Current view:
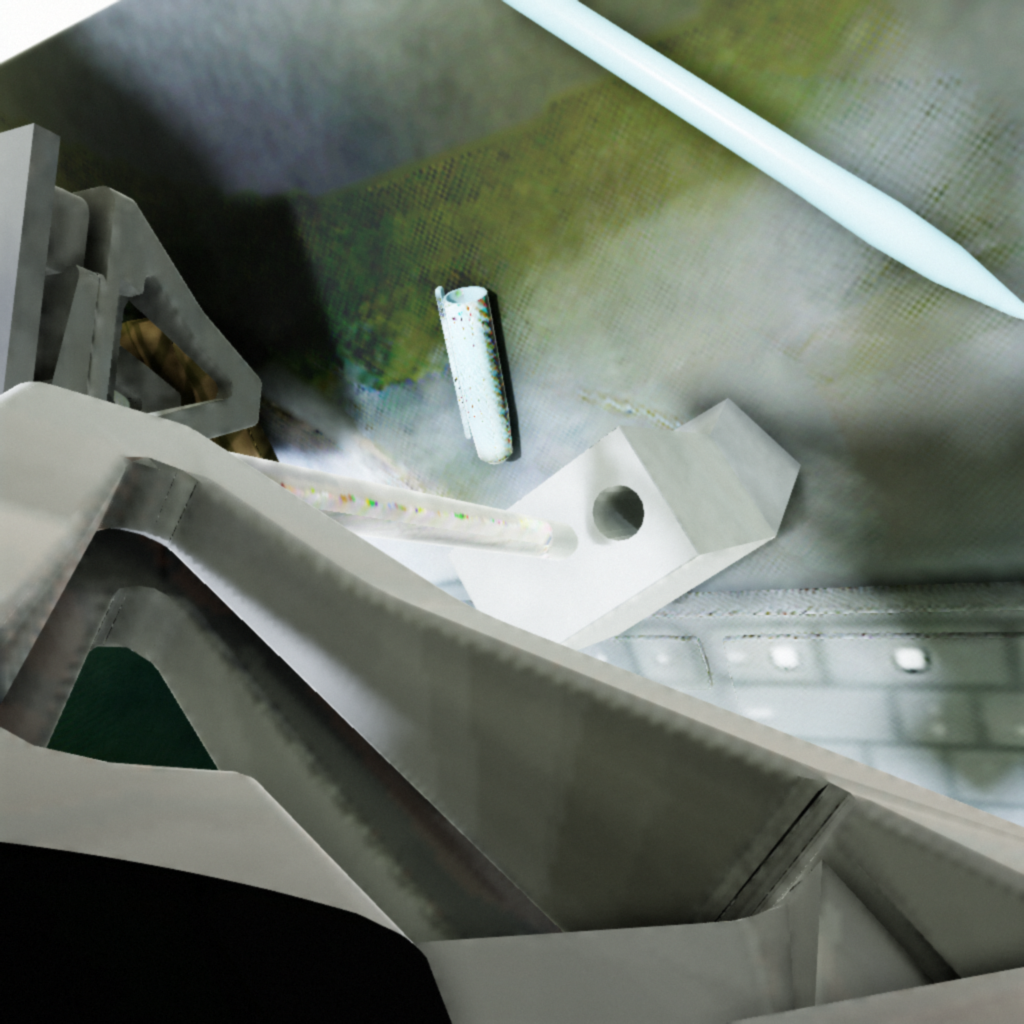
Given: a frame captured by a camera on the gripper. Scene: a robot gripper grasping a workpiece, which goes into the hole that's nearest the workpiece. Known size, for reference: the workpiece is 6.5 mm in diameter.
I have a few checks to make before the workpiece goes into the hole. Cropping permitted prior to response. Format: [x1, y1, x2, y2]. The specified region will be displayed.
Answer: [440, 420, 690, 670]
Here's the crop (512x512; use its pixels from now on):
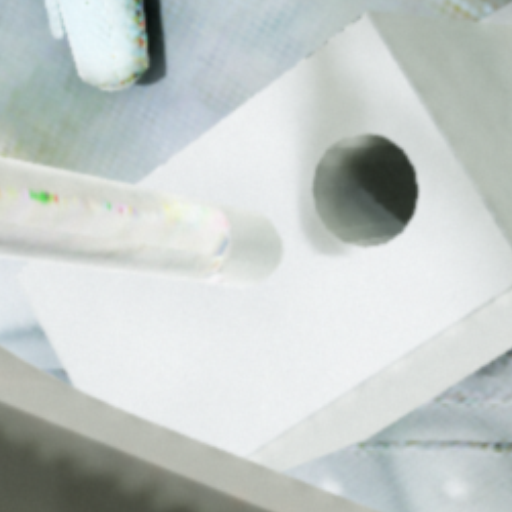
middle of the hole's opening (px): [364, 190]
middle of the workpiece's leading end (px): [258, 250]
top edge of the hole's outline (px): [357, 132]
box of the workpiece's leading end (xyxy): [229, 218, 288, 283]
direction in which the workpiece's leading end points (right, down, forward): [0.46, 0.10, 0.88]
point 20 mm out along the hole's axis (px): [268, 199]
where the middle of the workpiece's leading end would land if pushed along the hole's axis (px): [339, 238]
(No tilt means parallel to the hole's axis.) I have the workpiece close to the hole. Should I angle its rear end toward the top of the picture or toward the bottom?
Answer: Bottom
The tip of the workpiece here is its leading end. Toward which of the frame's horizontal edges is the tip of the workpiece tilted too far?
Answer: Toward the bottom edge
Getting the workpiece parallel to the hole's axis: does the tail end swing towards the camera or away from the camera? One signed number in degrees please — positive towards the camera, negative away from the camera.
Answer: -3
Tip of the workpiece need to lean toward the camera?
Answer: Yes
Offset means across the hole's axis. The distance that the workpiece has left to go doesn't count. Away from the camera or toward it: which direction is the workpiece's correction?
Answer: Toward the camera.
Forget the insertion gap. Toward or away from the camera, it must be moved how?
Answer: Toward the camera
